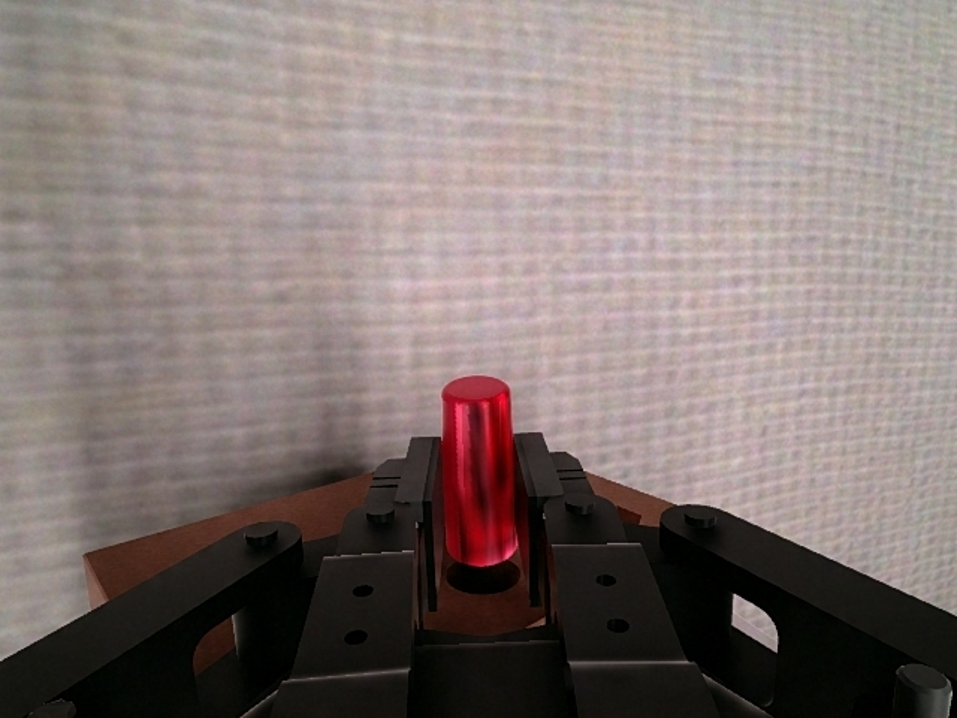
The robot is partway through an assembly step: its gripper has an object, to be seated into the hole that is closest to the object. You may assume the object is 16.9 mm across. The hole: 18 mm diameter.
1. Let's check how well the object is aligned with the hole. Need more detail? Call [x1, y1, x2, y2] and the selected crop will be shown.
[300, 350, 640, 690]
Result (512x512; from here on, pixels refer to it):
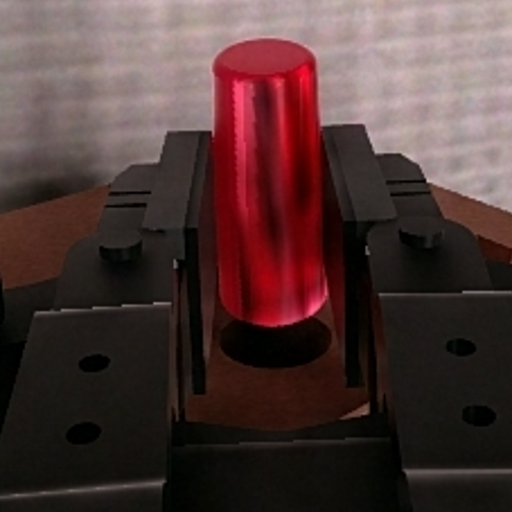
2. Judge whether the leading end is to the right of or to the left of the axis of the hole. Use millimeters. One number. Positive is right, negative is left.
-0.2
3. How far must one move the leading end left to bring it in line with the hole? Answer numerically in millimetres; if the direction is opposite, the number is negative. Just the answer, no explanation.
-0.2
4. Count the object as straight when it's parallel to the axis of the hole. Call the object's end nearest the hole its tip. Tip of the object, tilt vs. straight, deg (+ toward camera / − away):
-10°
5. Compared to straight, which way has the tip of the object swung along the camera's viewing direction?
Away from the camera
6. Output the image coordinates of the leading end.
[273, 291]
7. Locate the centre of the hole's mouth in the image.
[275, 337]
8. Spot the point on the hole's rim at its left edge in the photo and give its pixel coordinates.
[218, 339]
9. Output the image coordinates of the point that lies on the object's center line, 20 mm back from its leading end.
[269, 183]
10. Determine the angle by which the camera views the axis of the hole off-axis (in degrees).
61°
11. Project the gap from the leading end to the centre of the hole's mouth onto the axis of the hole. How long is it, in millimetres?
6.8 mm
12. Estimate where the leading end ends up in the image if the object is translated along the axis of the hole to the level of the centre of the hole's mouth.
[274, 330]
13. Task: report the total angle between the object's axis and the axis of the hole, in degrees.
10°
